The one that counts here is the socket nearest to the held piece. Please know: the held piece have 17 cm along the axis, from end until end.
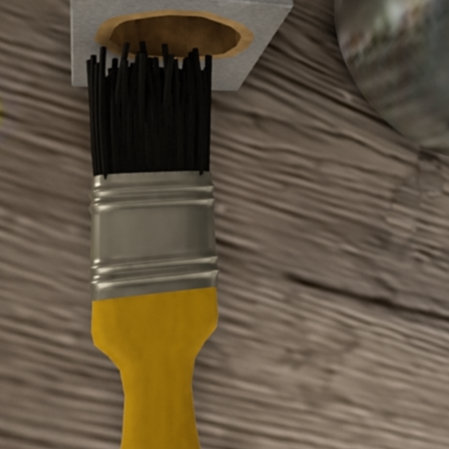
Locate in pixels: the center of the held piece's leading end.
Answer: (150, 54)
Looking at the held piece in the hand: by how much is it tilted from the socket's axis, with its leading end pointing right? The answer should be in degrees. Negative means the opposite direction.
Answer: 0.9
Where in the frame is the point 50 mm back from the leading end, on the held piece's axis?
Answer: (155, 260)
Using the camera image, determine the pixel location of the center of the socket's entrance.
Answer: (177, 37)
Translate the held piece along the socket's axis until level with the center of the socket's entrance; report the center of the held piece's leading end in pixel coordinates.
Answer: (150, 39)
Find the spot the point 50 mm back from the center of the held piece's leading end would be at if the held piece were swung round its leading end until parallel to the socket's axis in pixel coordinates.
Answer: (159, 260)
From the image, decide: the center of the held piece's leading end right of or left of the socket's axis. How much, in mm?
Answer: left, 6.5 mm
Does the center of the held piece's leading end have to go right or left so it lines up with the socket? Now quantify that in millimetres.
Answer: right, 6.5 mm
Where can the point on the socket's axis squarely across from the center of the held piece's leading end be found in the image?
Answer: (178, 51)
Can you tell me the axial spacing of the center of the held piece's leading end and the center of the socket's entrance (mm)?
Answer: 4.0 mm
